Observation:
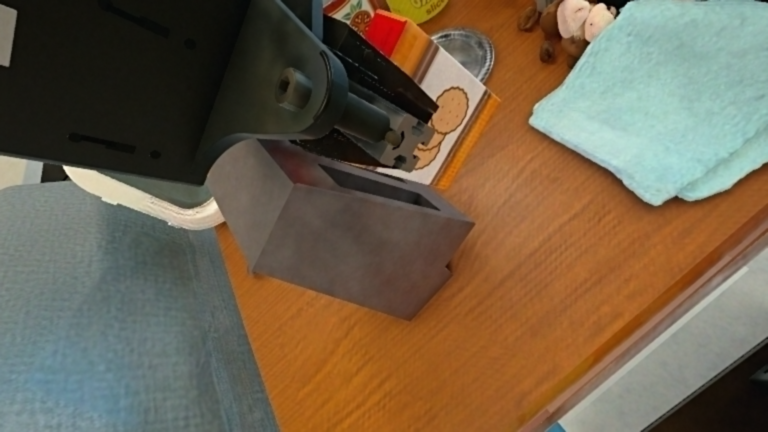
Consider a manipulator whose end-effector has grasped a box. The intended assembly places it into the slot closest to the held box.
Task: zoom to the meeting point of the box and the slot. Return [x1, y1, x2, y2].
[190, 0, 500, 310]
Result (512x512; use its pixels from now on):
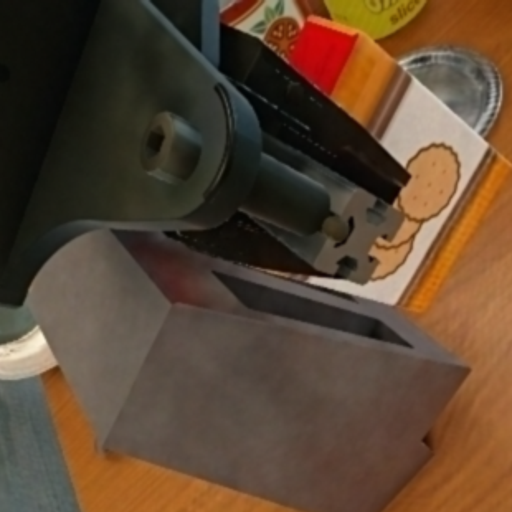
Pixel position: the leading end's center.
[333, 280]
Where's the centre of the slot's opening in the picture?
[328, 315]
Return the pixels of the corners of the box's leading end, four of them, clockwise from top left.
[208, 232], [388, 288], [425, 315], [247, 268]
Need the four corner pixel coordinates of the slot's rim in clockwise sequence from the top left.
[208, 269], [379, 319], [416, 349], [247, 308]
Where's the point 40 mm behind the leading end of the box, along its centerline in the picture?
[412, 135]
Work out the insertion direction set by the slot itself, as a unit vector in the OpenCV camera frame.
[-0.50, 0.81, 0.30]
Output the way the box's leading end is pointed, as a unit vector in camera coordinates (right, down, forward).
[-0.46, 0.83, 0.32]
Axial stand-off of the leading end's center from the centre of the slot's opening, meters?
0.0100 m
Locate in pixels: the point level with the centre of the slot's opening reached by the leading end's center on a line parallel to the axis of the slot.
[315, 312]
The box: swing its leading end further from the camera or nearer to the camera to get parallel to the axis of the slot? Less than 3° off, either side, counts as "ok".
ok
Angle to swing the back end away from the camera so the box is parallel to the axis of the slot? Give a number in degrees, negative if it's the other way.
1
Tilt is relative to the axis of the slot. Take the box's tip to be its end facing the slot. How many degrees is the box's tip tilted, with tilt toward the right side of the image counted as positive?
2°
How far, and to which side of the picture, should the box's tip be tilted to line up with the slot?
2° to the left
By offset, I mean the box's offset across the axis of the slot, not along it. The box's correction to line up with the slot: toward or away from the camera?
Away
